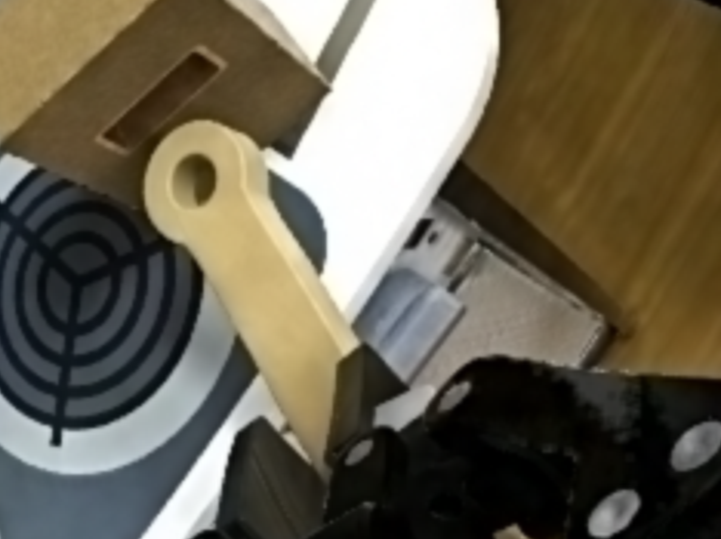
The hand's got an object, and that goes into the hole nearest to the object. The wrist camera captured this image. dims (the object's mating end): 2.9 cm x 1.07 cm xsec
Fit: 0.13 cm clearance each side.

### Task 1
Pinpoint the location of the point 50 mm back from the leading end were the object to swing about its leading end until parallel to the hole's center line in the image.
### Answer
(280, 306)
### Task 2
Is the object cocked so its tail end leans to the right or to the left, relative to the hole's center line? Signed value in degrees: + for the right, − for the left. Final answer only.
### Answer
-1
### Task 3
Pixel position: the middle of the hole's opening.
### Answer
(161, 102)
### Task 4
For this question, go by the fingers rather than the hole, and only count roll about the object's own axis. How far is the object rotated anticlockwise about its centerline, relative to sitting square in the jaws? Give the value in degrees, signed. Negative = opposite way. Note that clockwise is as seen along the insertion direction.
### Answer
+4
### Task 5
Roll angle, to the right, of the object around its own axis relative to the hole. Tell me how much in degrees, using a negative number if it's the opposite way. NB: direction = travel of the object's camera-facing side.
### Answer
-6
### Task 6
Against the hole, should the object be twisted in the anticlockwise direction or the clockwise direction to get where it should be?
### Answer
clockwise
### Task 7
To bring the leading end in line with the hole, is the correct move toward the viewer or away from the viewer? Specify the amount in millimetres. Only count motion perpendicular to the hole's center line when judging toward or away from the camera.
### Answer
Toward, 3.5 mm
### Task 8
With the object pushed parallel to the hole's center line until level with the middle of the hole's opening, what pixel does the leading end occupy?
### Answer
(159, 113)
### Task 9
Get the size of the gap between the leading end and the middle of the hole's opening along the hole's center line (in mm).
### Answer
9.6 mm
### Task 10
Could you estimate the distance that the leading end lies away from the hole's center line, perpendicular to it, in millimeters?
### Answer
3.9 mm
